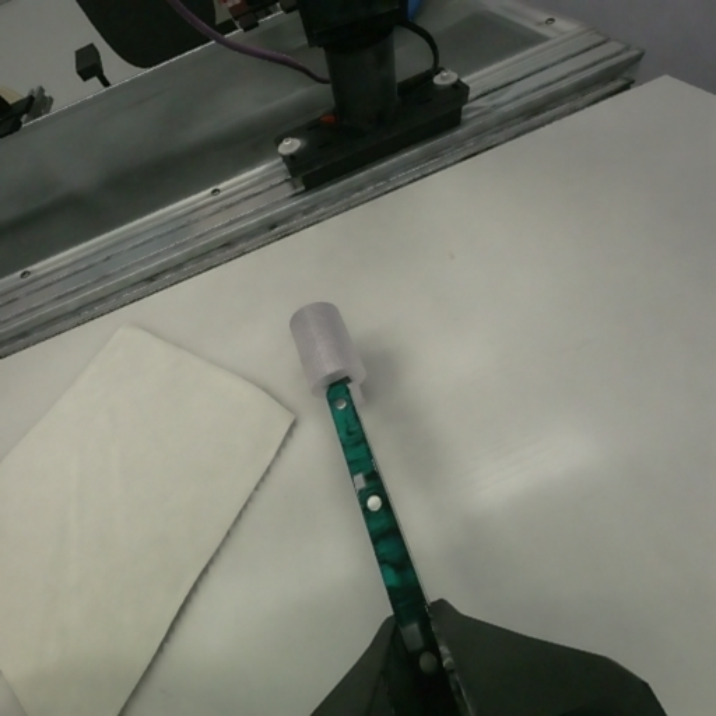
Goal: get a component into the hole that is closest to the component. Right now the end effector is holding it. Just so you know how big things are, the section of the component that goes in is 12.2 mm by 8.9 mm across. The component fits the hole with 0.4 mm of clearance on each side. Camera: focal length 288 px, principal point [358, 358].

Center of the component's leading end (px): [336, 386]
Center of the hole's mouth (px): [339, 383]
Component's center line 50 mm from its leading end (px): [370, 484]
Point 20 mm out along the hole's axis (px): [352, 418]
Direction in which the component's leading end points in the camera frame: [-0.32, -0.76, 0.56]
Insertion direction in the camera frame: [-0.36, -0.81, 0.47]
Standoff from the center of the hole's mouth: 1.1 mm
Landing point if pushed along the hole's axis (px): [336, 385]
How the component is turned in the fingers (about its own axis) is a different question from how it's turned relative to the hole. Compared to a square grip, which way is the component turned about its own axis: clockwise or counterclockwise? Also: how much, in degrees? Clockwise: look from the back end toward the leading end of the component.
Unclear from this view: somewhere between 3° clockwise and 25° counterclockwise. A closer look or another angle would help.
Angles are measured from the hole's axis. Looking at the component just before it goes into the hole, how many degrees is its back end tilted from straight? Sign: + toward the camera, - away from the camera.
+6°
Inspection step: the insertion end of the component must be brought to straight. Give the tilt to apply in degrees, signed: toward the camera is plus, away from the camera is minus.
6°
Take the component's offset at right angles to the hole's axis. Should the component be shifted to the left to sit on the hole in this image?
No
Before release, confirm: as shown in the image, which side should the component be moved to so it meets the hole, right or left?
Right
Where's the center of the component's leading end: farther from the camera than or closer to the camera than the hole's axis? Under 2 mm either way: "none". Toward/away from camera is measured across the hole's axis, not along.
none
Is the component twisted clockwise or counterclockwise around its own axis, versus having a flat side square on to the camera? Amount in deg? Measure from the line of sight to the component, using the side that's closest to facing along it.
Can't tell exactly from this view: probably between 2° counterclockwise and 30° counterclockwise. I'd look again from closer, or from another side.
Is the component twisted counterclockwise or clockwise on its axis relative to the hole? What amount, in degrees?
Can't tell exactly from this view: probably between 18° clockwise and 10° counterclockwise. A closer look or another angle would help.
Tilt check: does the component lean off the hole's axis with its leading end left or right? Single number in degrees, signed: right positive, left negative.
1
